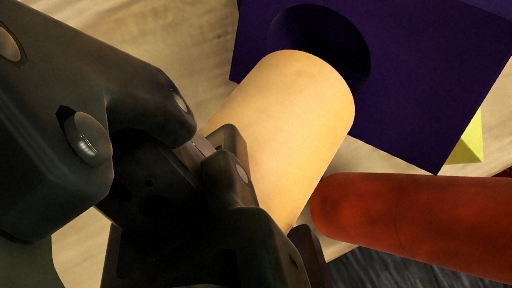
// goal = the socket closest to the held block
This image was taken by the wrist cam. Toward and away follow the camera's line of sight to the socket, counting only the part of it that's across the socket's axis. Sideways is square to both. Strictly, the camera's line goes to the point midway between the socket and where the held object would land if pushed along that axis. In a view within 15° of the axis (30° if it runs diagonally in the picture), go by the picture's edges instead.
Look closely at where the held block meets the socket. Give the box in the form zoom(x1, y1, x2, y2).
zoom(190, 0, 470, 280)
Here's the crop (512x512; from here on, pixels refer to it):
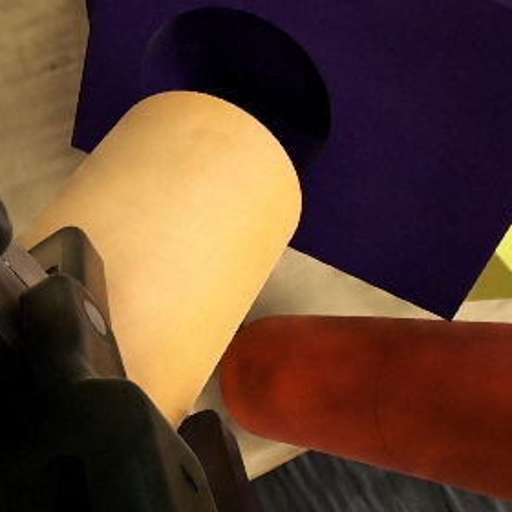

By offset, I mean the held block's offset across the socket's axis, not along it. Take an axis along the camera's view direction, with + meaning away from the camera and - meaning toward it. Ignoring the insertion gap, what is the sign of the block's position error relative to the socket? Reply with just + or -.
+

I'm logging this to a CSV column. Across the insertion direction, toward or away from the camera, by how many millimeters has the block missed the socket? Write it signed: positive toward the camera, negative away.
-3.3

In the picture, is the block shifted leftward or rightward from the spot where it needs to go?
It's shifted rightward.

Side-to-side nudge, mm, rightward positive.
-4.3 mm
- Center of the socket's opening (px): (231, 102)
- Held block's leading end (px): (205, 179)
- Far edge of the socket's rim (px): (187, 166)
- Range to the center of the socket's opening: 21.0 cm
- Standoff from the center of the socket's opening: 18.7 mm
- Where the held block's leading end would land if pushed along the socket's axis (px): (241, 126)
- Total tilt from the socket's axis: 0.8 degrees
